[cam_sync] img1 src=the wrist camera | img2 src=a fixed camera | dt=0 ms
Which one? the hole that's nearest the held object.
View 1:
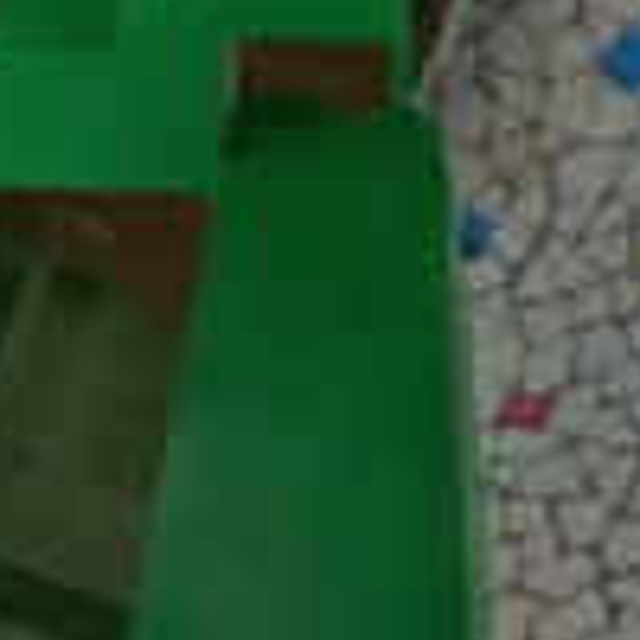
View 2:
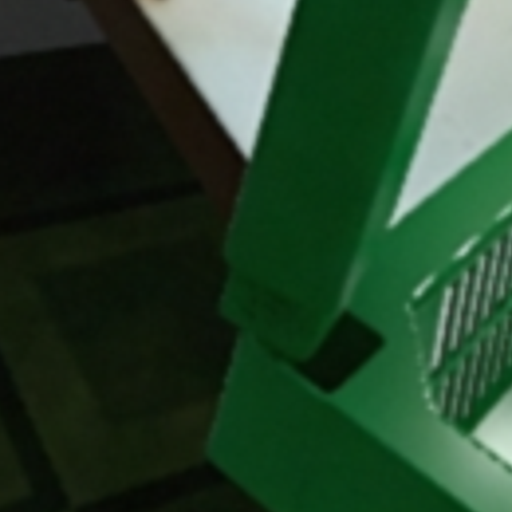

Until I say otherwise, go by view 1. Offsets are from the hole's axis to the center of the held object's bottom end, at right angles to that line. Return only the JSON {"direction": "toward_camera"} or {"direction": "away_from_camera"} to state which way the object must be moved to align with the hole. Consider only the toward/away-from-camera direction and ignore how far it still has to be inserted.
{"direction": "toward_camera"}

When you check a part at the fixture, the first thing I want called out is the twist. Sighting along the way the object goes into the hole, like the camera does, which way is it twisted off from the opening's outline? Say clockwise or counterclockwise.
counterclockwise

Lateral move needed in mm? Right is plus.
-4.5 mm

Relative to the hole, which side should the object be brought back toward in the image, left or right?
Left
